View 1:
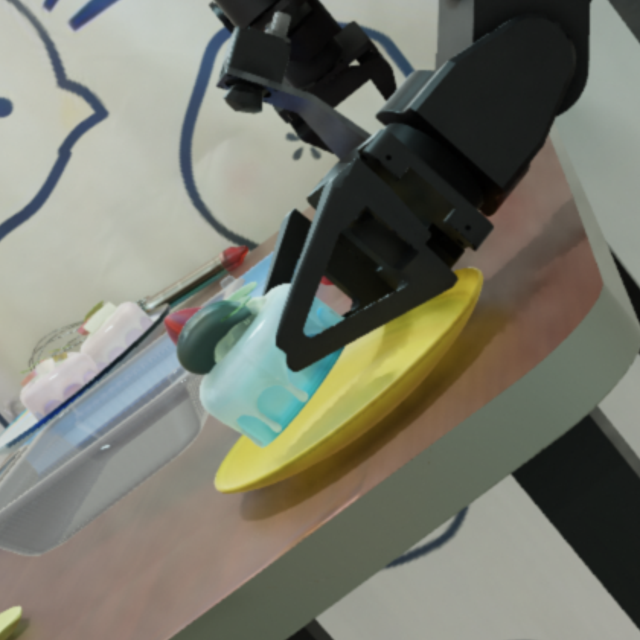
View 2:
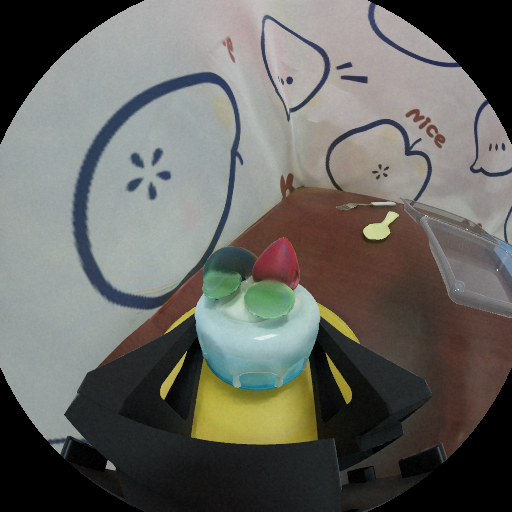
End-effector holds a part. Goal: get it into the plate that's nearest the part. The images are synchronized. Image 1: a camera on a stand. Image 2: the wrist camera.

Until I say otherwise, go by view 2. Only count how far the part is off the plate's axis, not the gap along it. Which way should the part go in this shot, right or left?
It should go left.

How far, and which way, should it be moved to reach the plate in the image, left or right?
5 mm left
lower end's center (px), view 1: (306,386)
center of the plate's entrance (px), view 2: (253,374)
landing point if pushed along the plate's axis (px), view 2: (257,350)
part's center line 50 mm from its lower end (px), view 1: (213,318)
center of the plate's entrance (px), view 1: (347,374)
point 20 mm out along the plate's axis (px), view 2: (250,361)
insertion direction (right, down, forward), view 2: [0.07, 0.82, 0.57]
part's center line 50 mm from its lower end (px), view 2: (258,274)

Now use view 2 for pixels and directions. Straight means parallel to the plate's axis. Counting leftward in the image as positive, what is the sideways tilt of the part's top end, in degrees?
-7°
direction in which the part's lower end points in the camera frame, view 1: [0.77, 0.60, 0.24]
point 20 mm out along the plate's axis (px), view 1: (319,340)
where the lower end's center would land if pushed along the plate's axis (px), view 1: (318,400)

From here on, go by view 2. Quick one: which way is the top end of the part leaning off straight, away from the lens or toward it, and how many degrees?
Away from the lens, 12°
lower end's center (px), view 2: (256,344)

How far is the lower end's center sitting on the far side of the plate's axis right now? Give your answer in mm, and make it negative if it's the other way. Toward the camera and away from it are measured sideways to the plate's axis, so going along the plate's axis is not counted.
+16

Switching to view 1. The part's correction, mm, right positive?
17 mm

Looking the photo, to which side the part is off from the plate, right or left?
Left

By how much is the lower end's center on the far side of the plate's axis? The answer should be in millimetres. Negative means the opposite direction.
-2

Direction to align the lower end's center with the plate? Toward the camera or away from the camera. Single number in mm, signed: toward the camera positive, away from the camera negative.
-2
